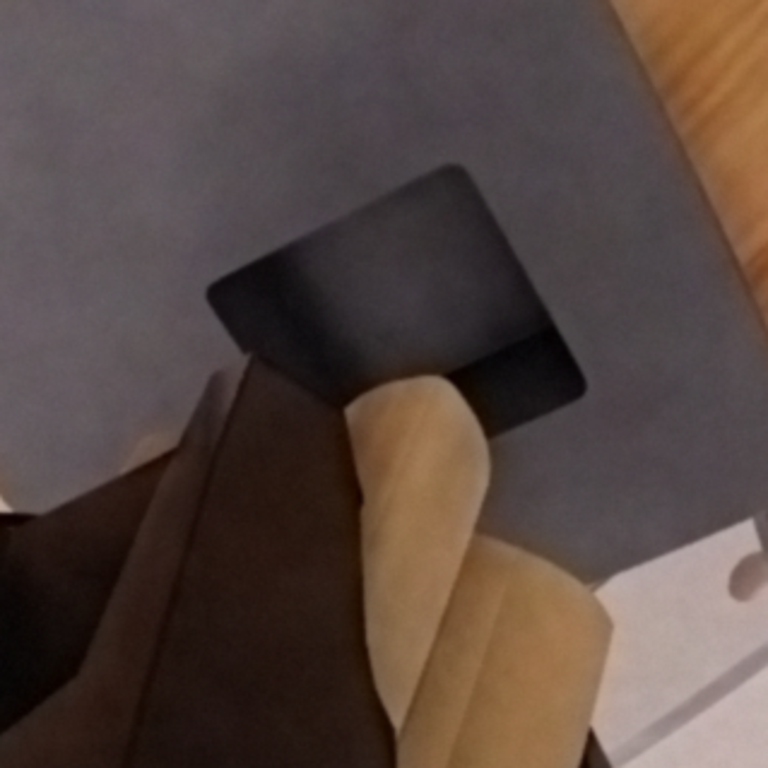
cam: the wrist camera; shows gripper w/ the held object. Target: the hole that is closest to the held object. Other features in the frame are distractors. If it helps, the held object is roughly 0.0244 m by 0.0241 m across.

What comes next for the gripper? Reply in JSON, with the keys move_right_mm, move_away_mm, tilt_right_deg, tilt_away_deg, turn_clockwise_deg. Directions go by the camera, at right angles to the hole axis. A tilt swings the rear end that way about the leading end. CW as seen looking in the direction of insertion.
{"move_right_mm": -0.1, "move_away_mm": 4.0, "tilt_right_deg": 13, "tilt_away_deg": -14, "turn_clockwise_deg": 0}
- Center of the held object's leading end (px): [375, 537]
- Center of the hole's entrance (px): [398, 343]
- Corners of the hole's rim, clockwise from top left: [197, 288], [458, 156], [594, 393], [346, 498]
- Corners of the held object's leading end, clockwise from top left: [133, 434], [446, 366], [623, 630], [326, 652]
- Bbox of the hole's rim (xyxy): [197, 156, 594, 498]
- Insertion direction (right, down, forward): [0.11, -0.39, 0.92]
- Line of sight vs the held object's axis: 56°
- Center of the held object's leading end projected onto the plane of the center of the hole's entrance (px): [403, 304]
